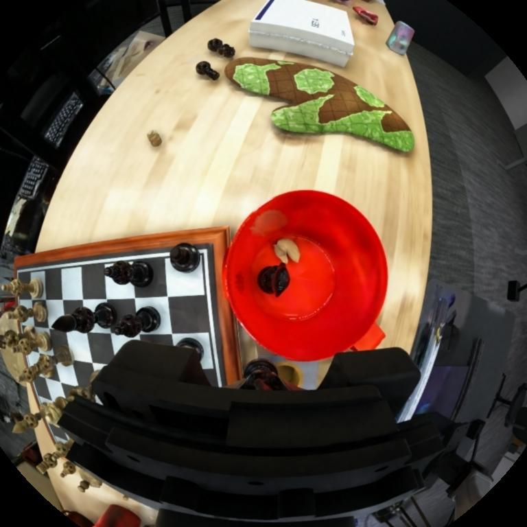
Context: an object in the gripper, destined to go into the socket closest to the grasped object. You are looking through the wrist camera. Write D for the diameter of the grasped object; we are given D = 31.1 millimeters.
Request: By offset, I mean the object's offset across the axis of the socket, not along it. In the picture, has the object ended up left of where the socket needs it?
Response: Yes
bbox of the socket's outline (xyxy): [266, 365, 299, 394]
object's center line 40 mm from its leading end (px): x=262, y=385
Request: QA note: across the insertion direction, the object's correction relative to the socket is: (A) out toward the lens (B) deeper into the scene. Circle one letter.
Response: B
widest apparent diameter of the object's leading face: 35 px
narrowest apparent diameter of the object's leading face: 33 px
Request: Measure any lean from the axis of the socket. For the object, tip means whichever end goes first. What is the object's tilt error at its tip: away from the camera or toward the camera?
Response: The tip is off by 12° away from the camera.
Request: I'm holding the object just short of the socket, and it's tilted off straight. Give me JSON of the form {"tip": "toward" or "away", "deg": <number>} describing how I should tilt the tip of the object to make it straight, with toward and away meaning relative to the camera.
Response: {"tip": "toward", "deg": 12}
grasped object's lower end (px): x=260, y=374
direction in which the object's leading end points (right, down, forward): [-0.05, 0.30, 0.95]
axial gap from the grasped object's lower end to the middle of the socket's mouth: 8.9 mm
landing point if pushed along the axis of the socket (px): x=260, y=371
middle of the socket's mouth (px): x=283, y=380
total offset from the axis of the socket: 24.2 mm
